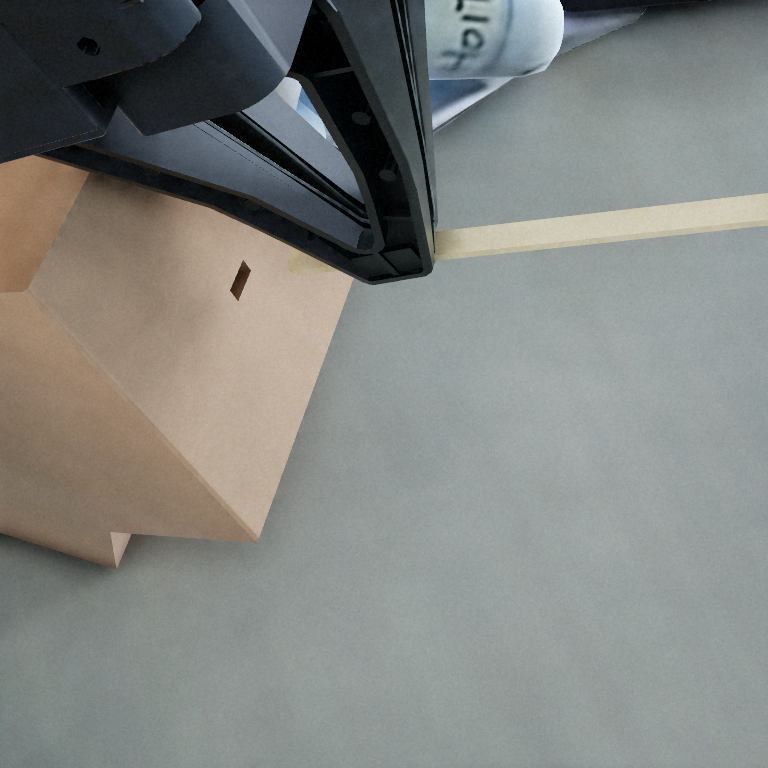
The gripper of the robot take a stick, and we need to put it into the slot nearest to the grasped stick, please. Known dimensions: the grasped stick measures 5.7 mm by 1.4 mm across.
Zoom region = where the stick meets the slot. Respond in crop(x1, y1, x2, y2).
crop(190, 210, 320, 340)
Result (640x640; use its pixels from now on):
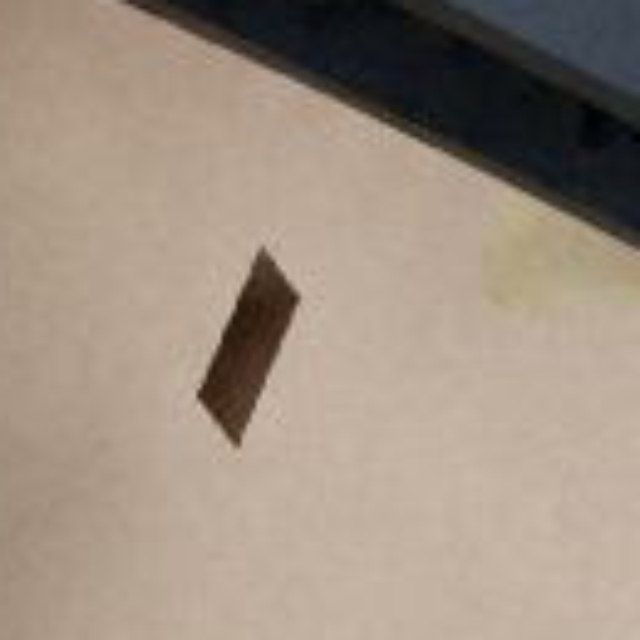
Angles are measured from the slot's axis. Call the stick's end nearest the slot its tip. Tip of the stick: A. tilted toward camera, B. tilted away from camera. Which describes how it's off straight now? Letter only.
A
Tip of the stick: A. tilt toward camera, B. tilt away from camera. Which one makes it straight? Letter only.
B
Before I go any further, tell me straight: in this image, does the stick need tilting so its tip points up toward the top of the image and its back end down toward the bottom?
Yes
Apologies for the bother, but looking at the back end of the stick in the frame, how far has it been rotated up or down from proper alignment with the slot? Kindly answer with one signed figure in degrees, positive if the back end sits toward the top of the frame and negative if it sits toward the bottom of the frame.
+3°
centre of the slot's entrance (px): [249, 346]
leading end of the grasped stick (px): [487, 257]
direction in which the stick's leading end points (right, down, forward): [-0.91, 0.06, 0.41]
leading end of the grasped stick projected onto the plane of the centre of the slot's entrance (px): [247, 270]
